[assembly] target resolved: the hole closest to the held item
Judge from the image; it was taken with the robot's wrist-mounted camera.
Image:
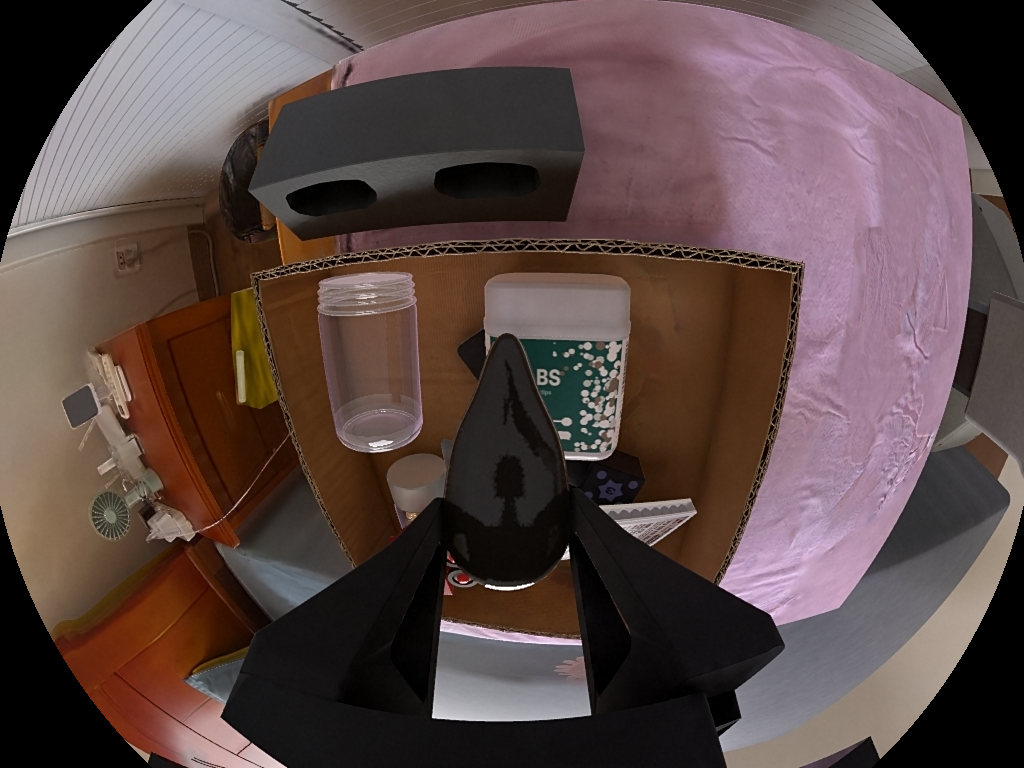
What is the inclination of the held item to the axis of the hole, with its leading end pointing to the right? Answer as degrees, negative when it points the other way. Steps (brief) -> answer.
Leading end at [507, 334]
50 mm back along its center line: [507, 481]
If it were straight, that would be at [509, 479]
The difference has a component of 3.0 px to the left
At about 3.03 px/mm, that's 3.0 / 3.03 = 1.0 mm
Its rear end leans asin(1.0 / 50) = 1° that way, so its leading end points to the right
=> 1
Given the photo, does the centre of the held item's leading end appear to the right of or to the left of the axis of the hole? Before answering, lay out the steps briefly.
Leading end at [507, 334], hole at [487, 181]
Gap along the axis ≈ 59.5 mm
Pushed straight in, it lands at [505, 193]
Its miss has a component of 19.0 px to the right
Scale that way ≈ 2.56 px/mm
Offset = 19.0 / 2.56 = 7.4 mm
=> right
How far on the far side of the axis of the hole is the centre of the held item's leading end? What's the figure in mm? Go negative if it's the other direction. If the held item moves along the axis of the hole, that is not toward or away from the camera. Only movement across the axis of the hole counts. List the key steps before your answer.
Leading end at [507, 334], hole at [487, 181]
Gap along the axis ≈ 59.5 mm
Pushed straight in, it lands at [505, 193]
Its miss has a component of 12.4 px further from the camera
Scale that way ≈ 1.48 px/mm
Offset = 12.4 / 1.48 = 8.4 mm
=> 8.4
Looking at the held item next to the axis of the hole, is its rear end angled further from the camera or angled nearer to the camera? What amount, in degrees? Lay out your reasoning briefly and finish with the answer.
If it were straight, the held item would be seen about 76° from end-on
It's seen about 69° from end-on
Its rear end leans 76 - 69 = 7° nearer to the camera, so its leading end points further from the camera
=> nearer, 7 degrees
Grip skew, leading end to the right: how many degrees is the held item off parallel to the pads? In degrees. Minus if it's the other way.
1
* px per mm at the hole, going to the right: 2.6
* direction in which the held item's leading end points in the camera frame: [0.00, -0.97, 0.22]
